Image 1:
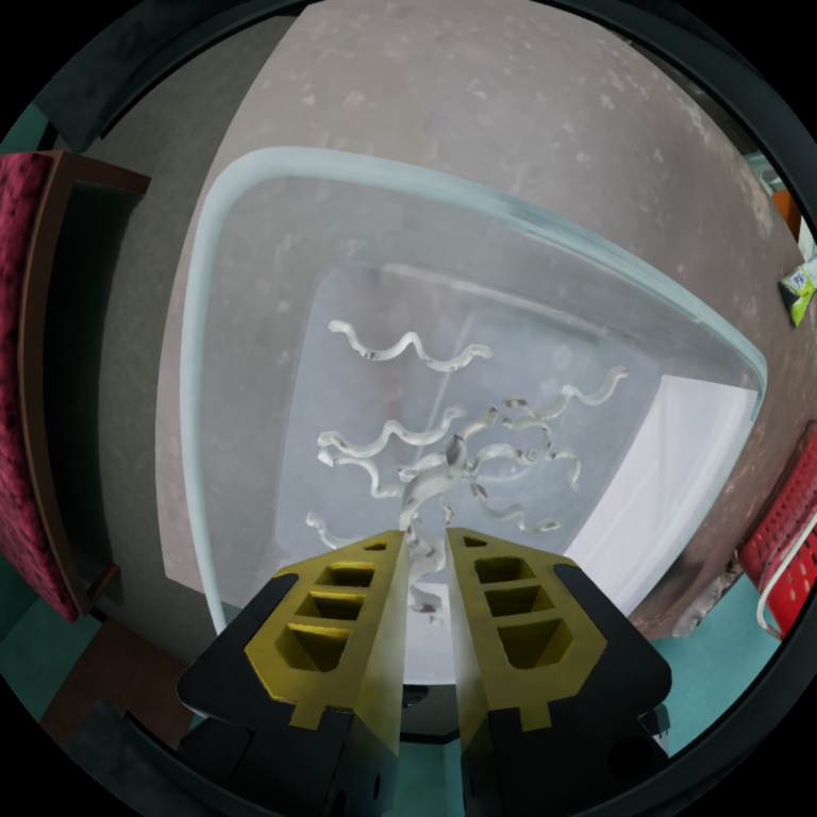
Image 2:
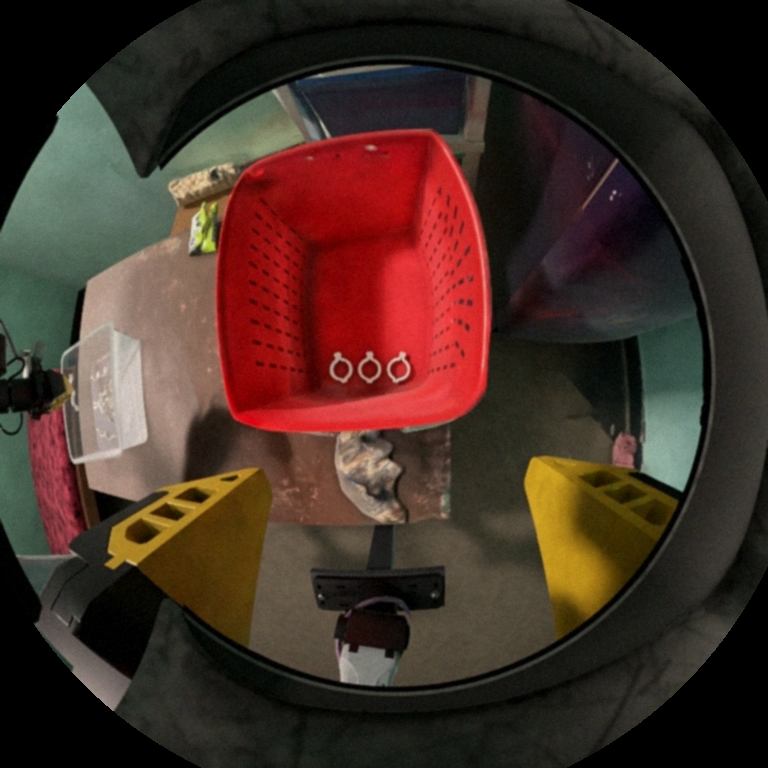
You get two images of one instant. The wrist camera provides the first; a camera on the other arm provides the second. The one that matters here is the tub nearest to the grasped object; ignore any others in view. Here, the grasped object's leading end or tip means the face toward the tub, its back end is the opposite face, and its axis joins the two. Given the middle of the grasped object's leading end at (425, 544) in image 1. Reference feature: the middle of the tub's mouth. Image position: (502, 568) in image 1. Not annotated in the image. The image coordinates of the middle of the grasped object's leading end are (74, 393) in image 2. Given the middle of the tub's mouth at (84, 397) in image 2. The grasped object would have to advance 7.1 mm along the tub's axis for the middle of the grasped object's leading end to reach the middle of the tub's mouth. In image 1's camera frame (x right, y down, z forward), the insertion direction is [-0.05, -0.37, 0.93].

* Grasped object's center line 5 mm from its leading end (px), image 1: (426, 556)
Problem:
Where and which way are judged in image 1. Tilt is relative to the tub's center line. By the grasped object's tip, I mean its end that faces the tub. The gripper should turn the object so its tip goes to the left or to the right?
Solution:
So the tip goes to the left.
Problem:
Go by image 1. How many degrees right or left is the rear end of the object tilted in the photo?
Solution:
3.7° left.
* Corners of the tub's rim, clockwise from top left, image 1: (225, 167), (769, 375), (574, 665), (234, 650)
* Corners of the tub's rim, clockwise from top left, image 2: (62, 357), (110, 322), (122, 451), (72, 460)
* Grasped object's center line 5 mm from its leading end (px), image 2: (72, 393)
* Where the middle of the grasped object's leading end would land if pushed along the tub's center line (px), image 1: (423, 529)
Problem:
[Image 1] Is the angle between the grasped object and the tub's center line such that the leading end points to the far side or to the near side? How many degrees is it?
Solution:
0.1 degrees to the near side
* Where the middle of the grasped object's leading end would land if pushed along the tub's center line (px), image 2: (76, 393)
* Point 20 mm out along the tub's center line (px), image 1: (517, 609)
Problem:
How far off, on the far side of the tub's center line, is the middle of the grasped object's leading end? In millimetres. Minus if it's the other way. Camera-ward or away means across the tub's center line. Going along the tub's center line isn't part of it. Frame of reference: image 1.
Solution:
-31.7
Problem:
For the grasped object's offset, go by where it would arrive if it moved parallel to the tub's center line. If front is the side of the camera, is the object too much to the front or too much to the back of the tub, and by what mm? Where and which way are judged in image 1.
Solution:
Too much to the front, 31.7 mm.
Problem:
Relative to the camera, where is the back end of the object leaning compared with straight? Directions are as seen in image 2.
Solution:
Away from the camera
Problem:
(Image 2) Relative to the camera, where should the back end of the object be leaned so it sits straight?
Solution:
Toward the camera
